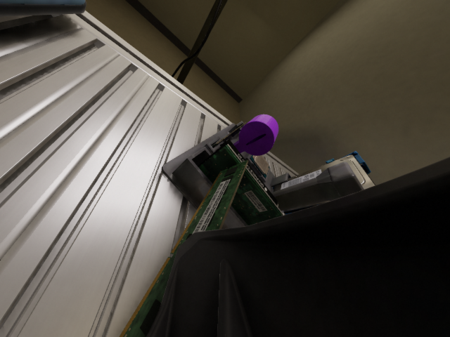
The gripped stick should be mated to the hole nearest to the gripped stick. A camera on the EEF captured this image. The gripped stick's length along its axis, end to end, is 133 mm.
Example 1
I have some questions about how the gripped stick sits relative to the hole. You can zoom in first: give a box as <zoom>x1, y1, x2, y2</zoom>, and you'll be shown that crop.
<zoom>170, 90, 320, 240</zoom>
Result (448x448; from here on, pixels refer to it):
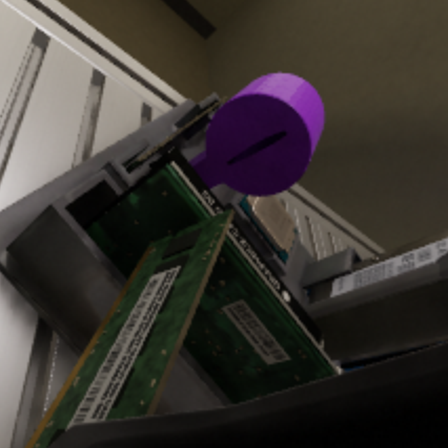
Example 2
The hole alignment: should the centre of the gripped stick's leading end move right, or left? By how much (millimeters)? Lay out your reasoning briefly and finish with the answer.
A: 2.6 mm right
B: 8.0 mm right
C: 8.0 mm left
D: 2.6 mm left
Leading end at (189, 229), hole at (255, 148)
Gap along the axis ≈ 89.5 mm
Pushed straight in, it lands at (262, 134)
Its miss has a component of 5.5 px right
Scale that way ≈ 2.15 px/mm
Offset = 5.5 / 2.15 = 2.6 mm
=> D
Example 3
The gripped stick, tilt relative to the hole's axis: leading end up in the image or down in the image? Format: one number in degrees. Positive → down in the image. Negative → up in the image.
-6
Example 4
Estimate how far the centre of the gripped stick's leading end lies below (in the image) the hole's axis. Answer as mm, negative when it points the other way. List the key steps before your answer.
Leading end at (189, 229), hole at (255, 148)
Gap along the axis ≈ 89.5 mm
Pushed straight in, it lands at (262, 134)
Its miss has a component of 14.9 px up in the image
Scale that way ≈ 2.09 px/mm
Offset = 14.9 / 2.09 = 7.1 mm
=> -7.1
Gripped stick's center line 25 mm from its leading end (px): (156, 290)
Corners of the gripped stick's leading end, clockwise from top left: (149, 244), (232, 208), (235, 212), (152, 247)
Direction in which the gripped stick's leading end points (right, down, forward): [0.36, -0.60, 0.71]
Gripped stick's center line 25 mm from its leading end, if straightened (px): (149, 280)
